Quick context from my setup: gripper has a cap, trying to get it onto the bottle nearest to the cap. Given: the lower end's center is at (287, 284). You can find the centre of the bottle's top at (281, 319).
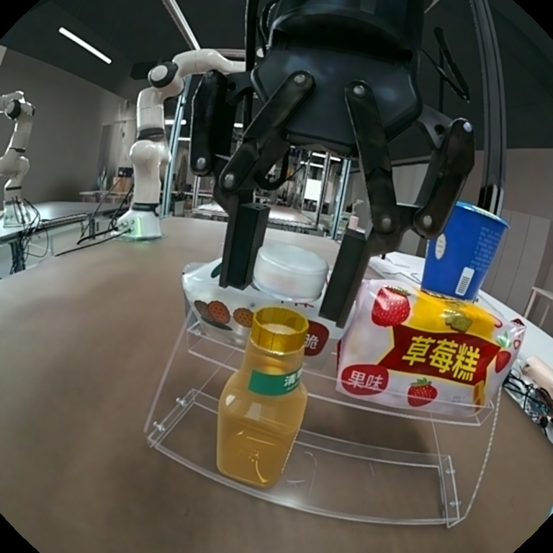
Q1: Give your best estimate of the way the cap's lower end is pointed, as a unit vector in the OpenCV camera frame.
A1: [-0.21, 0.89, 0.39]

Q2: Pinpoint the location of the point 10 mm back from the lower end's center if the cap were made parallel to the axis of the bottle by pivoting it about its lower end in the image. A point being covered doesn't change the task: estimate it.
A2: (290, 267)

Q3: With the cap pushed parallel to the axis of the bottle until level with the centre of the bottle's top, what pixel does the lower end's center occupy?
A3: (280, 319)

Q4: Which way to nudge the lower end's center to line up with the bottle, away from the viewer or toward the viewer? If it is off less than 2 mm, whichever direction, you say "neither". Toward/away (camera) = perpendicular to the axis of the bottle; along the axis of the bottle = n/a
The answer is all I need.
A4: neither

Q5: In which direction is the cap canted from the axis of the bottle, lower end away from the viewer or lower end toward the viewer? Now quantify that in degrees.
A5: Away, 4°

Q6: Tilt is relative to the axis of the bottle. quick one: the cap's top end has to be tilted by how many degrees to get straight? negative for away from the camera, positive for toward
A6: -4°
